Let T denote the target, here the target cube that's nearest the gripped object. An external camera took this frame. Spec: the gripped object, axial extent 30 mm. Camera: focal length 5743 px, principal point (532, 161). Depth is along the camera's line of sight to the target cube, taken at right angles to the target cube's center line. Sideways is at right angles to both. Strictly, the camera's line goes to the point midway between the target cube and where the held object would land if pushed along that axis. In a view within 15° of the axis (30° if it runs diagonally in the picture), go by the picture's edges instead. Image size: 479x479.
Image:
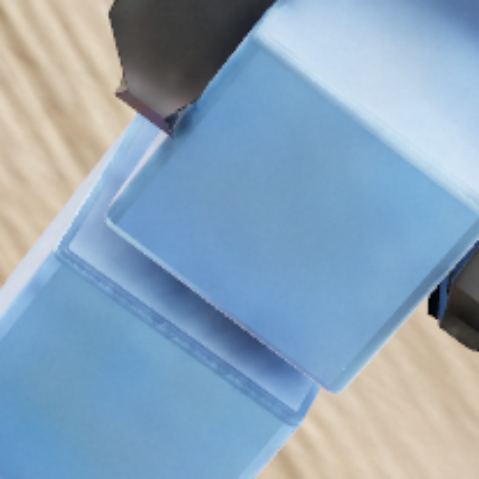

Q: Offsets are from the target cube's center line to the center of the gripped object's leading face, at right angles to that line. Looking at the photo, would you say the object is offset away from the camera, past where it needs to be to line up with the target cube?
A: Yes

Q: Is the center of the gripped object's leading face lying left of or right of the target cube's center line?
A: right

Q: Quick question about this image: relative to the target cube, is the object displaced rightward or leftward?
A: It's displaced rightward.

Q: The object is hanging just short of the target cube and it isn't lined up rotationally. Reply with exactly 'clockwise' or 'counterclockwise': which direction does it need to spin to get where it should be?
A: counterclockwise

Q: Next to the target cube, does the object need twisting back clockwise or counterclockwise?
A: counterclockwise

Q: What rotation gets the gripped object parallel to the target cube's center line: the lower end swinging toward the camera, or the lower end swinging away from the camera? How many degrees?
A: toward, 2°
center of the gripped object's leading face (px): (267, 233)
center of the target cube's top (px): (223, 259)
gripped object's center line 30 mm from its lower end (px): (425, 47)
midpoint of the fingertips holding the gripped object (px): (307, 200)
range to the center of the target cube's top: 56.7 cm
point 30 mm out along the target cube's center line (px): (380, 66)
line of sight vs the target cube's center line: 52°
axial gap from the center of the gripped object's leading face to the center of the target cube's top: 4.2 mm
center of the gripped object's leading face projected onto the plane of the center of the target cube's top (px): (246, 259)
